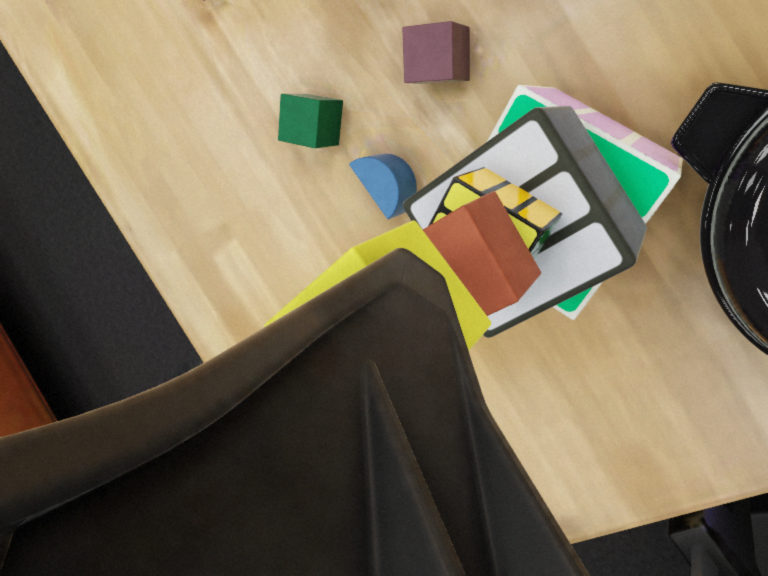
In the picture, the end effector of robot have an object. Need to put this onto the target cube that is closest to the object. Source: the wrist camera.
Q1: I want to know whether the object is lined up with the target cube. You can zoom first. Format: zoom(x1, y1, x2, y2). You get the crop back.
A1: zoom(260, 110, 580, 430)
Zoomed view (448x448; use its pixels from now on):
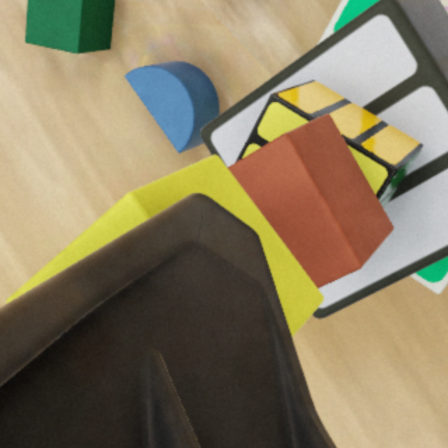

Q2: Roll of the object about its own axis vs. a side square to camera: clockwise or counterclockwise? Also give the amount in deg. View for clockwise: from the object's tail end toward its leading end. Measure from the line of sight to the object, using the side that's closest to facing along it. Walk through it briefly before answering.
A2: Across its leading end, its midline runs from (157, 202) to (260, 341)
Square to the camera, that would run from (157, 202) to (260, 341)
So it's rolled about 0°
So: 0 degrees

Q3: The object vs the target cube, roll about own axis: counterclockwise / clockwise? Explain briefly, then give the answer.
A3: Across its leading end, its midline runs from (157, 202) to (260, 341)
Matched to the target cube, that would run from (165, 196) to (251, 346)
So it's rolled about 8° counterclockwise
So: Counterclockwise
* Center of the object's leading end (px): (208, 271)
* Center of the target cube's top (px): (261, 233)
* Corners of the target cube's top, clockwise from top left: (168, 202), (285, 131), (363, 268), (239, 326)
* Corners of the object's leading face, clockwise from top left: (103, 248), (217, 151), (327, 298), (200, 380)
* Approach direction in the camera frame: [0.45, -0.28, 0.85]
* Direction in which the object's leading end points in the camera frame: [0.44, -0.28, 0.85]
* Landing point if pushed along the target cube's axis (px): (262, 232)
